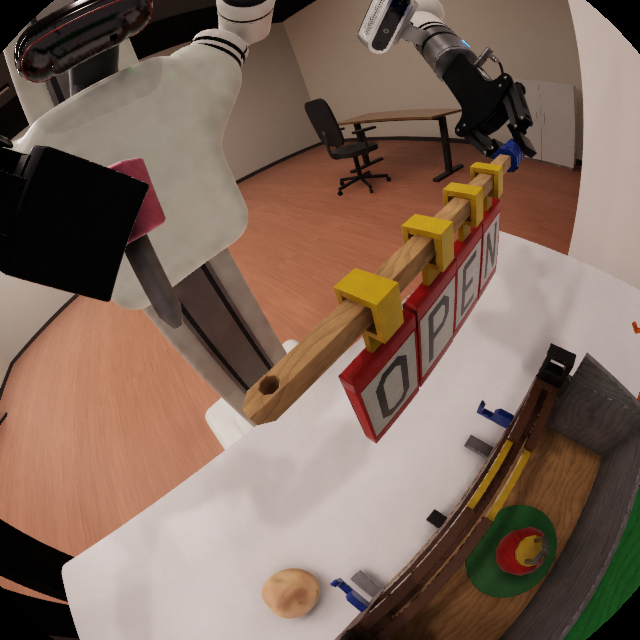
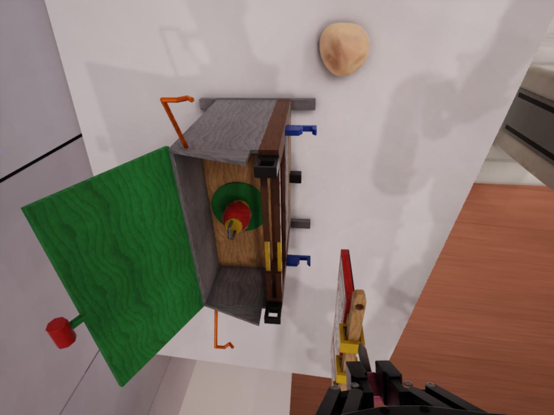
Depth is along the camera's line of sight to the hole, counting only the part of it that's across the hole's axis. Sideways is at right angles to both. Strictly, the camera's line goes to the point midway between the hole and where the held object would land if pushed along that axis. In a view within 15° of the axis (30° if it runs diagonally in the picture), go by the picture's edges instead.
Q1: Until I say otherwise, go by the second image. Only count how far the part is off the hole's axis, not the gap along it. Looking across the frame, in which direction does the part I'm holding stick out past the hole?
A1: To the left.

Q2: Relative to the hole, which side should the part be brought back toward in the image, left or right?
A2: Right

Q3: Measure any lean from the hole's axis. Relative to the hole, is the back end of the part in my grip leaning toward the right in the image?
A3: Yes

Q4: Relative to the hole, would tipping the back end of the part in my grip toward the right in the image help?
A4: No

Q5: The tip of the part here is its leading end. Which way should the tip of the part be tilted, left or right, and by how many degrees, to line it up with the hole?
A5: Right, 4.6 degrees

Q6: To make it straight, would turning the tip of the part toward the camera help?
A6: No

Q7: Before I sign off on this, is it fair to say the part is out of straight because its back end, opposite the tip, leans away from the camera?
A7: Yes

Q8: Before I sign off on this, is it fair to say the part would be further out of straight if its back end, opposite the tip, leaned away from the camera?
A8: Yes

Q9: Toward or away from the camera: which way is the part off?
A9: Toward the camera

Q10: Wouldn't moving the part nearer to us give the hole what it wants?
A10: No

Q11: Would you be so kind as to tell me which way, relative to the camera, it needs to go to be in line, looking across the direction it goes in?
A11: Away from the camera
